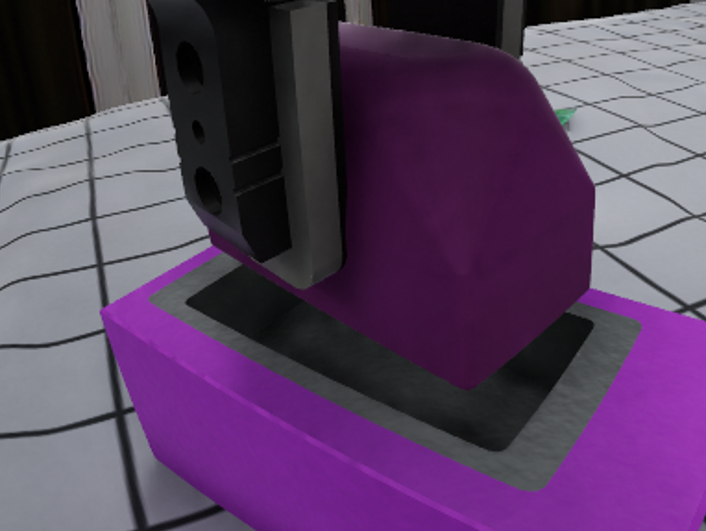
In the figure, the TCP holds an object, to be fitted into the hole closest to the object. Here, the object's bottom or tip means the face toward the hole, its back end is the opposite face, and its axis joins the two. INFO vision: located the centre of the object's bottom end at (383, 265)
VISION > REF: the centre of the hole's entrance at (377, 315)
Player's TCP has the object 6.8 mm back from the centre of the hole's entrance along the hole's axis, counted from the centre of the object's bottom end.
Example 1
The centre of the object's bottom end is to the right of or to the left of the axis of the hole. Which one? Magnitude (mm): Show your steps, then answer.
Bottom at (383, 265), hole at (377, 315)
Gap along the axis ≈ 6.8 mm
Pushed straight in, it lands at (385, 300)
Its miss has a component of 9.4 px to the right
Scale that way ≈ 5.98 px/mm
Offset = 9.4 / 5.98 = 1.6 mm
Final answer: 1.6 mm right

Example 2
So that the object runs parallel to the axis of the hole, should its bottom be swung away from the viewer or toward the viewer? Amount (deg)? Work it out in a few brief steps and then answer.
Bottom at (383, 265)
30 mm back along its center line: (368, 88)
If it were straight, that would be at (369, 88)
The difference has a component of 1.0 px away from the viewer
At about 1.87 px/mm, that's 1.0 / 1.87 = 0.5 mm
Its back end leans asin(0.5 / 30) = 1° that way, so its bottom points toward the viewer
Final answer: 1° away

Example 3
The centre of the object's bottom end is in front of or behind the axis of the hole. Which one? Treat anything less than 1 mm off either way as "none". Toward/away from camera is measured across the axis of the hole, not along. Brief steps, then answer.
Bottom at (383, 265), hole at (377, 315)
Gap along the axis ≈ 6.8 mm
Pushed straight in, it lands at (385, 300)
Its miss has a component of 14.2 px away from the viewer
Scale that way ≈ 3.4 px/mm
Offset = 14.2 / 3.4 = 4.2 mm
Final answer: Behind

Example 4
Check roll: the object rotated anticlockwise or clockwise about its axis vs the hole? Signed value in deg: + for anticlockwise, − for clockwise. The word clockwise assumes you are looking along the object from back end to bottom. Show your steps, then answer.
Across its bottom, its midline runs from (309, 306) to (445, 231)
Matched to the hole, that would run from (319, 311) to (435, 228)
So it's rolled about 8° clockwise
Final answer: -8
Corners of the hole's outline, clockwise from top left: (180, 301), (304, 227), (600, 322), (501, 456)
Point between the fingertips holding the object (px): (373, 175)
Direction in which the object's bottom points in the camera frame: [0.05, 0.90, 0.44]
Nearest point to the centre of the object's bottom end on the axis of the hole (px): (374, 280)
